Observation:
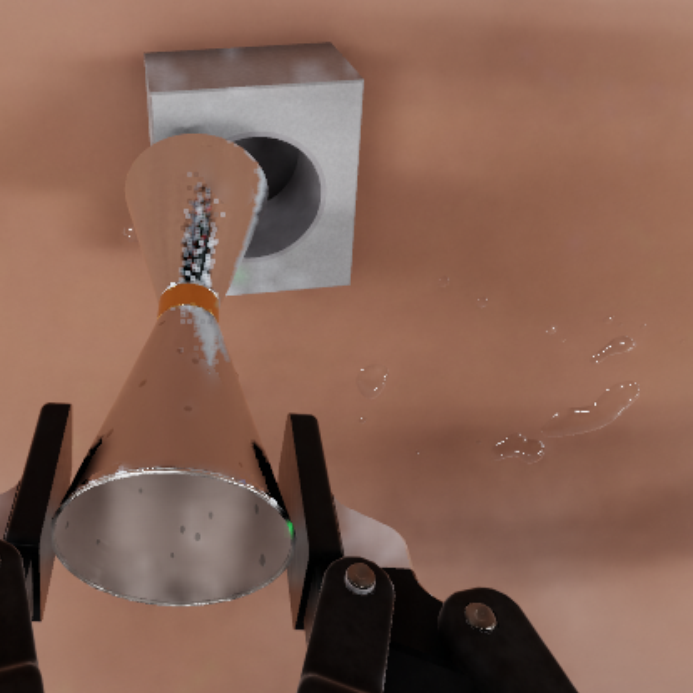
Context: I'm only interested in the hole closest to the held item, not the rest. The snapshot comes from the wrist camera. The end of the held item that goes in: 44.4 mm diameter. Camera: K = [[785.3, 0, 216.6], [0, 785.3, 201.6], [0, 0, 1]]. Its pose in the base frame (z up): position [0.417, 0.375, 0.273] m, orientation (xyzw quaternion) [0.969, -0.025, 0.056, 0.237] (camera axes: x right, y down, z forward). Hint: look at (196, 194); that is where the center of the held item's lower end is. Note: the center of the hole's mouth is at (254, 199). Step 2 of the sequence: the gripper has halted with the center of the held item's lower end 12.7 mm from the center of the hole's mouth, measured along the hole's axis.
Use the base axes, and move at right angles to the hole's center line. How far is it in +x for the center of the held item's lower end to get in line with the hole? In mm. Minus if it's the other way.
20.4
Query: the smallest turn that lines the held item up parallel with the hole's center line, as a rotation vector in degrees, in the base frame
[-9, 8, 0]
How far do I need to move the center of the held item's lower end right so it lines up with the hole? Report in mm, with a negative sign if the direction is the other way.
17.4
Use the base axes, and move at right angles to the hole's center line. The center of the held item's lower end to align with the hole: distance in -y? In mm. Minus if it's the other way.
10.3
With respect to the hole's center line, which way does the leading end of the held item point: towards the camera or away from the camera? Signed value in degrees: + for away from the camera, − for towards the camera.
-7
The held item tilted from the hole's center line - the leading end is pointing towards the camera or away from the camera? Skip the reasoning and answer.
towards
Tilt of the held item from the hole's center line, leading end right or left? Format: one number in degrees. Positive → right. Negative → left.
10
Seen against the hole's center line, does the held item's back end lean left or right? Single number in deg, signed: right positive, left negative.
-10
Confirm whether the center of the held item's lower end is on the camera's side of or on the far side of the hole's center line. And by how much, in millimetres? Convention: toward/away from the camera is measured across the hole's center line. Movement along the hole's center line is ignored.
camera's side, 14.7 mm
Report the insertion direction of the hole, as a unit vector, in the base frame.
[0.00, 0.00, -1.00]
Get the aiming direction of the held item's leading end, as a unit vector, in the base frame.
[0.14, 0.15, -0.98]
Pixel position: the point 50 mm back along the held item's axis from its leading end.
(189, 306)
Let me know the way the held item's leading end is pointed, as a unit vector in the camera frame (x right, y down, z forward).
[0.02, -0.59, 0.81]
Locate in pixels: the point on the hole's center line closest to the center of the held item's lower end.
(261, 217)
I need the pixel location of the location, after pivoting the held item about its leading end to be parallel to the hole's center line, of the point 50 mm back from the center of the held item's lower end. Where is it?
(215, 281)
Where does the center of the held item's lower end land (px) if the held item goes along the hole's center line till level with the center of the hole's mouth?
(192, 176)
